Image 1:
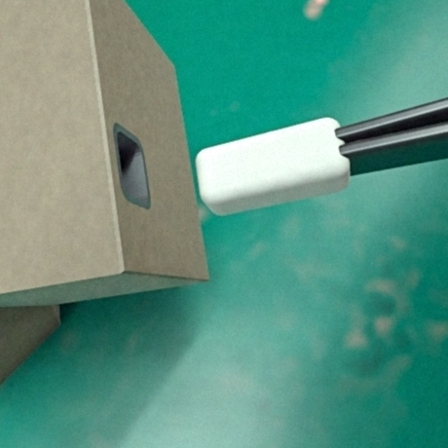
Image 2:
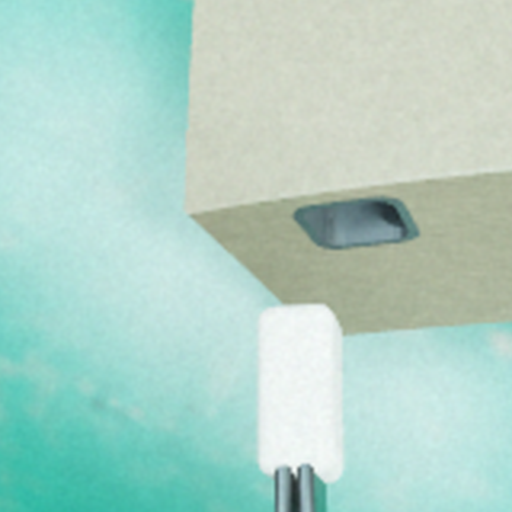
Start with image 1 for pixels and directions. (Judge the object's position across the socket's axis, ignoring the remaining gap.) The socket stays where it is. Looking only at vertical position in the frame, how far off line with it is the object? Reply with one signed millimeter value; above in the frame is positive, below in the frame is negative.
-5.2 mm

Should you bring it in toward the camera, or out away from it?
Out away from it

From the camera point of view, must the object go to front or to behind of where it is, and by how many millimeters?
To behind, 3.9 mm
